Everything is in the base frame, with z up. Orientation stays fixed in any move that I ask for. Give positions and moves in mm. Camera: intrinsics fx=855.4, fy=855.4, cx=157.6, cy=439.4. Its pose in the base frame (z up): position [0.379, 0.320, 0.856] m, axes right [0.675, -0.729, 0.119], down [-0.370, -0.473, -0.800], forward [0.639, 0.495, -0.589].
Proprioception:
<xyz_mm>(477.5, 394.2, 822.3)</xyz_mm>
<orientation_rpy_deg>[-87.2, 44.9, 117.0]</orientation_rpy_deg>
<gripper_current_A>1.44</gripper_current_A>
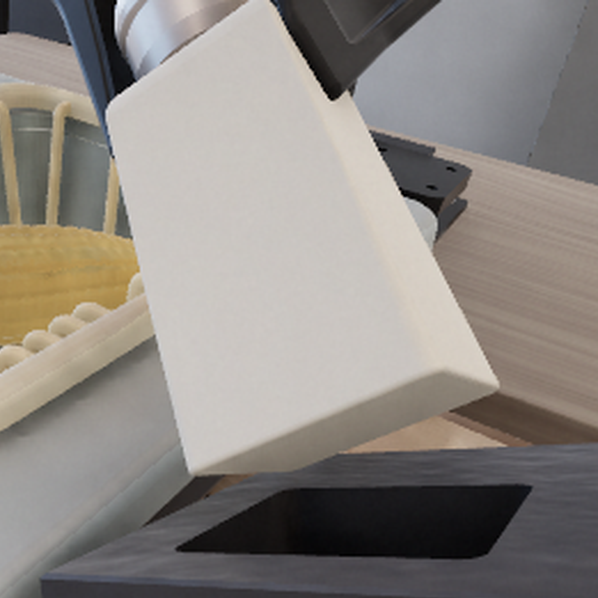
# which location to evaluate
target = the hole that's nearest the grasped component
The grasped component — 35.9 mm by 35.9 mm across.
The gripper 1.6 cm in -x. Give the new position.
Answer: (461.5, 394.2, 822.3)
